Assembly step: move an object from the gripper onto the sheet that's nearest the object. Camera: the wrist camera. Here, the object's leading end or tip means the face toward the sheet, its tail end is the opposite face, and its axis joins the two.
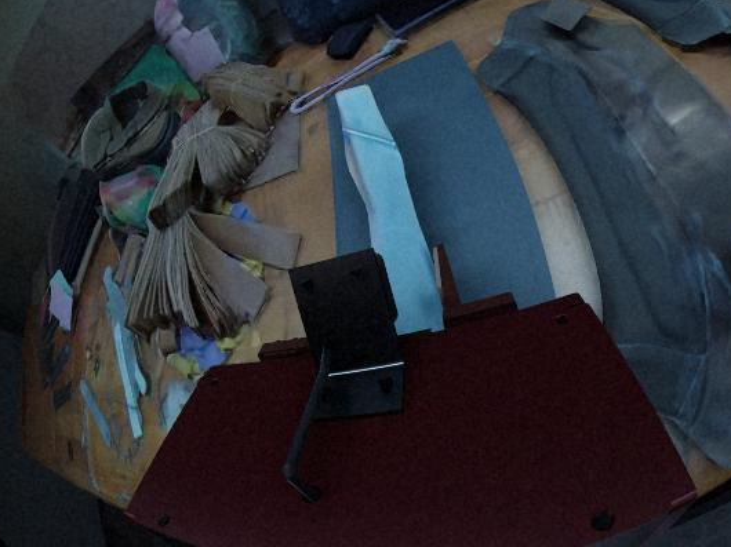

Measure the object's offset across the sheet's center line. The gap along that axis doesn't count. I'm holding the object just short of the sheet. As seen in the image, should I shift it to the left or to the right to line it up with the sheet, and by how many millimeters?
To the right, 4.6 mm

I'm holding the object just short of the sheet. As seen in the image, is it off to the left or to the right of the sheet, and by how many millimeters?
To the left, 4.6 mm

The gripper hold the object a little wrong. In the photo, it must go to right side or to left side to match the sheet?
Right side

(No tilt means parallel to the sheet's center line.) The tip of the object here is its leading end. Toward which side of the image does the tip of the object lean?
Left

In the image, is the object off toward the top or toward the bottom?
Bottom

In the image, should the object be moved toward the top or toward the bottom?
Top

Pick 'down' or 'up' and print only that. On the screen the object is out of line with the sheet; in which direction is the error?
down

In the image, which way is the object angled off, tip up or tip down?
Tip up

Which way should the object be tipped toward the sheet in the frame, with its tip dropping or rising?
dropping
